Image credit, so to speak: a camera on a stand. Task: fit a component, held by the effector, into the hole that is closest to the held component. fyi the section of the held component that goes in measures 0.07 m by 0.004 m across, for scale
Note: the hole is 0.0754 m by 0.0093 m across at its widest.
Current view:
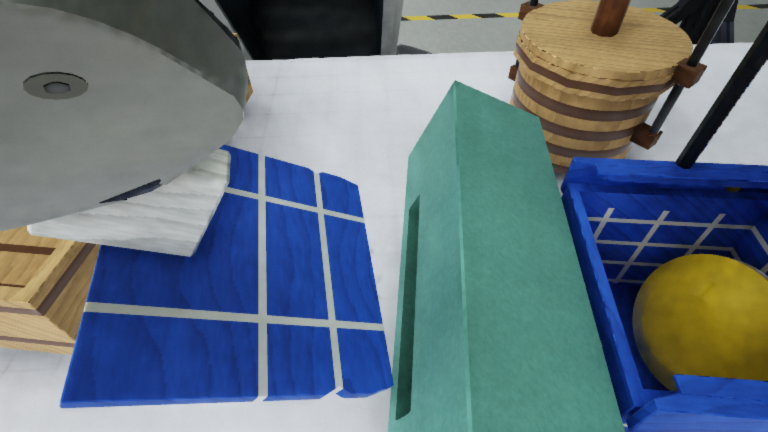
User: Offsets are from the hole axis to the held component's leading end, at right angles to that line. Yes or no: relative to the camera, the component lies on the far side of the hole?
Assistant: No
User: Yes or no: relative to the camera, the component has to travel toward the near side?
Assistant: No
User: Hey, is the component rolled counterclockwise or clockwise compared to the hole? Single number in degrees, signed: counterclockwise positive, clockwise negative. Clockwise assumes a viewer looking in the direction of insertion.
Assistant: 1
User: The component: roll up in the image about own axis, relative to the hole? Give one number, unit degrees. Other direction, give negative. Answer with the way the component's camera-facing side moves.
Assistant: 1
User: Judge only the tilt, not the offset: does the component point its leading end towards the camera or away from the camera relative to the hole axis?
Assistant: away
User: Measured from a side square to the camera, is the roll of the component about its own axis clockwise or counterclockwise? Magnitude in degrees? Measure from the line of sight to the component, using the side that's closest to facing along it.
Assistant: counterclockwise, 33°
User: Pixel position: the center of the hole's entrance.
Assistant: [409, 288]
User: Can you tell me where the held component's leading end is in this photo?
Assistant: [370, 272]
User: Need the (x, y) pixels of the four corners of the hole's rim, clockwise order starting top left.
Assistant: [420, 193], [410, 412], [395, 421], [409, 208]
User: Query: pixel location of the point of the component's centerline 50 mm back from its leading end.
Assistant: [192, 246]
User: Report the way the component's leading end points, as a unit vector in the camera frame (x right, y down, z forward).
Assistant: [0.83, 0.20, 0.52]
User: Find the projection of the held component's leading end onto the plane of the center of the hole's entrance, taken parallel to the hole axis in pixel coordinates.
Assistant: [412, 285]
